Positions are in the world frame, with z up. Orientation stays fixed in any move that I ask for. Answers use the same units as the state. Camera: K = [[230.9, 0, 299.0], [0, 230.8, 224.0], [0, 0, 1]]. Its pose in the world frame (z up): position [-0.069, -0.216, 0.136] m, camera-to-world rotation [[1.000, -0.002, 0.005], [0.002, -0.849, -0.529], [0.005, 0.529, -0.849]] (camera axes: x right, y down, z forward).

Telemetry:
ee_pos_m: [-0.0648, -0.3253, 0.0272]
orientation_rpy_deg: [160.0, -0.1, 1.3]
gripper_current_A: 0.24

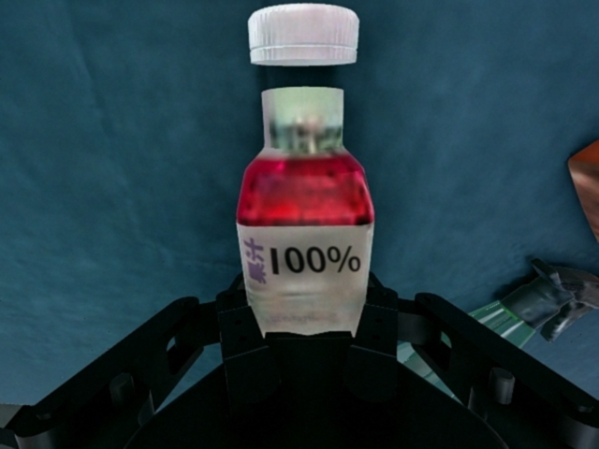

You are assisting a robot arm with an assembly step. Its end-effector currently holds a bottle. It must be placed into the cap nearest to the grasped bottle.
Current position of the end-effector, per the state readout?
[-0.0648, -0.3253, 0.0272]
